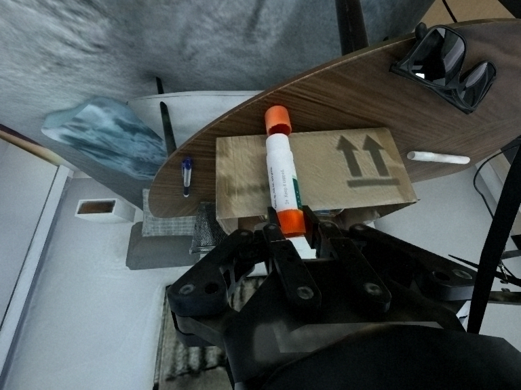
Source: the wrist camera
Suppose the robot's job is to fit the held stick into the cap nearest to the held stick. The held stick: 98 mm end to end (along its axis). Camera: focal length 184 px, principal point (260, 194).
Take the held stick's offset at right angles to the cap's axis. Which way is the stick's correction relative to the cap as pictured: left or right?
Right

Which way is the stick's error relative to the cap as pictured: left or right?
Left
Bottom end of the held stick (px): (277, 141)

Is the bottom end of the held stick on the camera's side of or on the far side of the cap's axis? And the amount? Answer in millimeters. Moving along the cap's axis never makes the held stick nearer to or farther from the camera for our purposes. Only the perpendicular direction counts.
1.3 mm to the camera's side

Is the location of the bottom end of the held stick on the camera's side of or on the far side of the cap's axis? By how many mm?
1.3 mm to the camera's side
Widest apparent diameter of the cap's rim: 23 px
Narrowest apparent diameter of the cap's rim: 15 px
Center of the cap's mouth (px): (279, 132)
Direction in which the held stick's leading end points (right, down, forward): [-0.09, -0.92, 0.38]
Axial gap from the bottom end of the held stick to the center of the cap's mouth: 11.6 mm

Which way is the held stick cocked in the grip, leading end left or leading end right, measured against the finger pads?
Left
